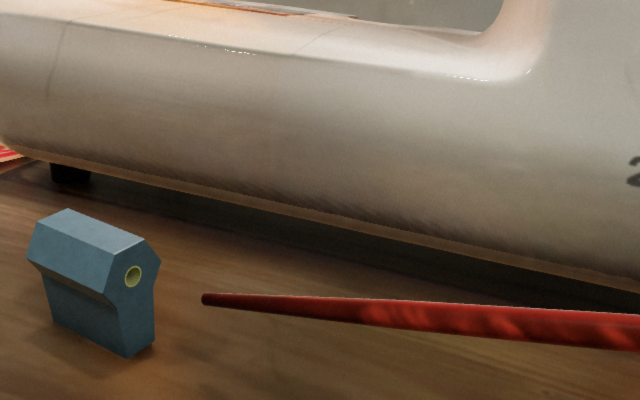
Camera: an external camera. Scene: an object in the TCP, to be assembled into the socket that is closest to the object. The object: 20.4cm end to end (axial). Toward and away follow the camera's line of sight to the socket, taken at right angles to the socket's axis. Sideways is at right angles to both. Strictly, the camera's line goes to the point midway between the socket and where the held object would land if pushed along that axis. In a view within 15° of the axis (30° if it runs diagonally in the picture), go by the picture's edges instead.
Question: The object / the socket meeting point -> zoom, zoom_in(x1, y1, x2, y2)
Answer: zoom_in(80, 190, 270, 380)
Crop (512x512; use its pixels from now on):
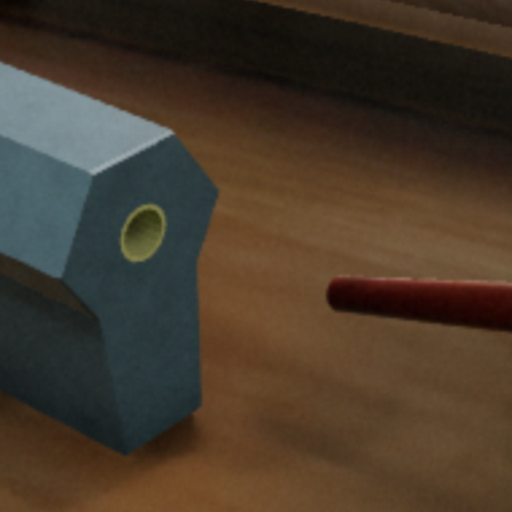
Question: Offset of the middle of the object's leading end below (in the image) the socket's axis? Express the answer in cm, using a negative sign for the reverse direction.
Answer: -0.20
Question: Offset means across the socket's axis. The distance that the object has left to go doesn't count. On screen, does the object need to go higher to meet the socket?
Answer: No
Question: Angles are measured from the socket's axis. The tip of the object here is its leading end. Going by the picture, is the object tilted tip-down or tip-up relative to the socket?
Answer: tip-down
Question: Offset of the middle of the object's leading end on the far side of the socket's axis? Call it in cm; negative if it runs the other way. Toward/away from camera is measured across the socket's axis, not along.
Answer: 0.66
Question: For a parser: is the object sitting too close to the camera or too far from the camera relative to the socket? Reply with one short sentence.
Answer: It is too far from the camera.
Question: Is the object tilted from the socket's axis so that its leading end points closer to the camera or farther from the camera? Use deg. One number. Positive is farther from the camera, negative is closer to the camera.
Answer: 13
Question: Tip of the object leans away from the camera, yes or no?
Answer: Yes
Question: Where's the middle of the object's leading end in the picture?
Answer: (333, 293)
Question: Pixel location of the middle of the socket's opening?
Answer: (143, 233)
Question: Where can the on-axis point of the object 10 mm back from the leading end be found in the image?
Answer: (403, 299)
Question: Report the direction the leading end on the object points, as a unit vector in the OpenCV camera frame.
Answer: [-0.77, 0.02, 0.63]
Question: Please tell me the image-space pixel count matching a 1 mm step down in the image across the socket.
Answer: 10.0
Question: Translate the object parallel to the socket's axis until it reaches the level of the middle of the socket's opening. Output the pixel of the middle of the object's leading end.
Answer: (191, 232)
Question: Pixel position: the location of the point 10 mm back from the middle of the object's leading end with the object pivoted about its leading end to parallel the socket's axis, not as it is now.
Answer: (409, 326)
